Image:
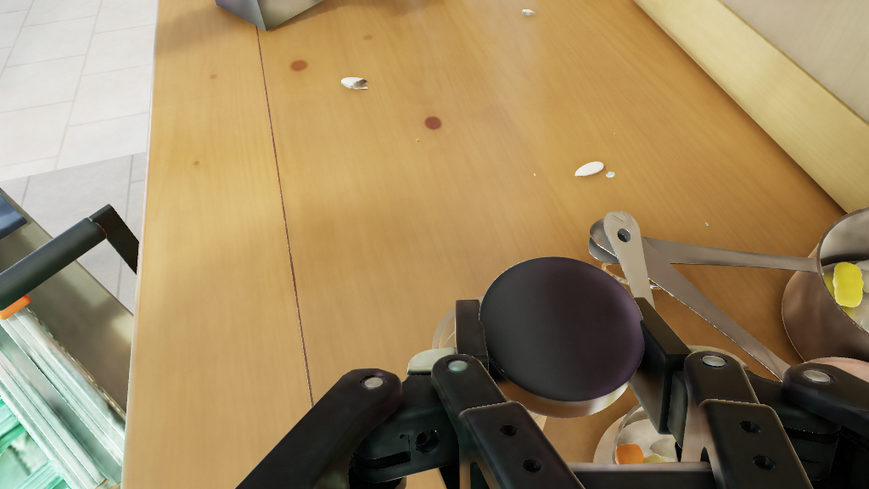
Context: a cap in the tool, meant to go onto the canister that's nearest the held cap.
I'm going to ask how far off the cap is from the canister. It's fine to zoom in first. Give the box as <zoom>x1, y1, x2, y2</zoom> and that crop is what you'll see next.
<zoom>350, 79, 760, 489</zoom>
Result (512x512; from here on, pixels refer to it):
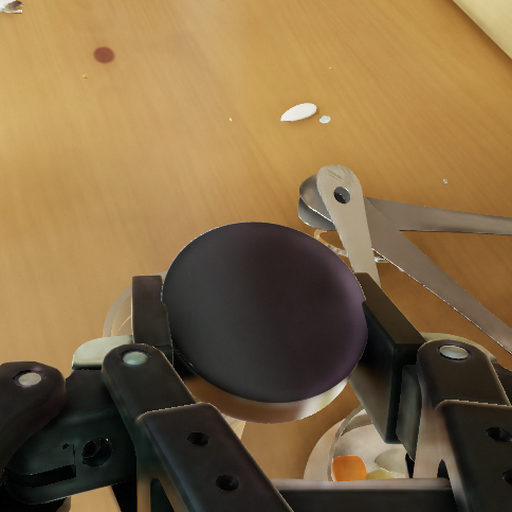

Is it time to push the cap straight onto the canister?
Not yet. Move the cap 16.9 mm left. Then guide it straight on.

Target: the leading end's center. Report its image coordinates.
[256, 329]

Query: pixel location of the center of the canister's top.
[180, 336]

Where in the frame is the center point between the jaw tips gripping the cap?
[246, 310]

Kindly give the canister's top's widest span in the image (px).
158 px

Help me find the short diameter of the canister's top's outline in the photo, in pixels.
139 px

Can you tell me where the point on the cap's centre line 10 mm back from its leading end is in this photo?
[262, 307]

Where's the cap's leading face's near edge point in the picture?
[242, 421]

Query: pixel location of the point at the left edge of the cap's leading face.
[161, 309]

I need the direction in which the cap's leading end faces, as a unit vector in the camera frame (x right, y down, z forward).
[0.04, 0.61, 0.79]

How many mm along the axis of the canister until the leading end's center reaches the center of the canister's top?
11.1 mm

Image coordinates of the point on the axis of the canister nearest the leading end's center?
[182, 313]

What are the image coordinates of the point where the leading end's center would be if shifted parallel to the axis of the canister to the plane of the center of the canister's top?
[250, 351]

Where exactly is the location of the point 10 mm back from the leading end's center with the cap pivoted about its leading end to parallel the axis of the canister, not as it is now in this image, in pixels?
[262, 306]

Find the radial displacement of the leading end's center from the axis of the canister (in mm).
16.9 mm
